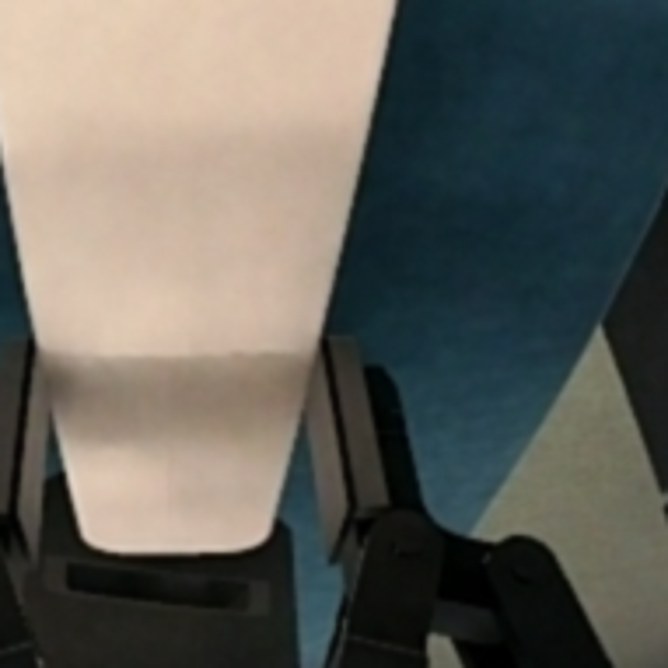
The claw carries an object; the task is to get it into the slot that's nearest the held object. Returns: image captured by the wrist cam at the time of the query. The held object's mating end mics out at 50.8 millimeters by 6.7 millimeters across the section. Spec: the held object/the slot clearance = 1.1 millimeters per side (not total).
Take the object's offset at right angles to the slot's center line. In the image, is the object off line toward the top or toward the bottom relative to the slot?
Toward the top
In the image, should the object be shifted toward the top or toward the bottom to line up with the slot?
Toward the bottom
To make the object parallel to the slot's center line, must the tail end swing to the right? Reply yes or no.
yes
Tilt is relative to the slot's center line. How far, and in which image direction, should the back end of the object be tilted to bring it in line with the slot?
15° to the right
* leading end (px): (175, 544)
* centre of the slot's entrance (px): (160, 588)
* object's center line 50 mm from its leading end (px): (176, 464)
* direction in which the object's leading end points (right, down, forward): [-0.07, 0.68, 0.73]
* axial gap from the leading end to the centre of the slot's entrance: 7 mm
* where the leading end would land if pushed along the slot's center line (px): (168, 553)
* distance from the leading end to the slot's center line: 11 mm
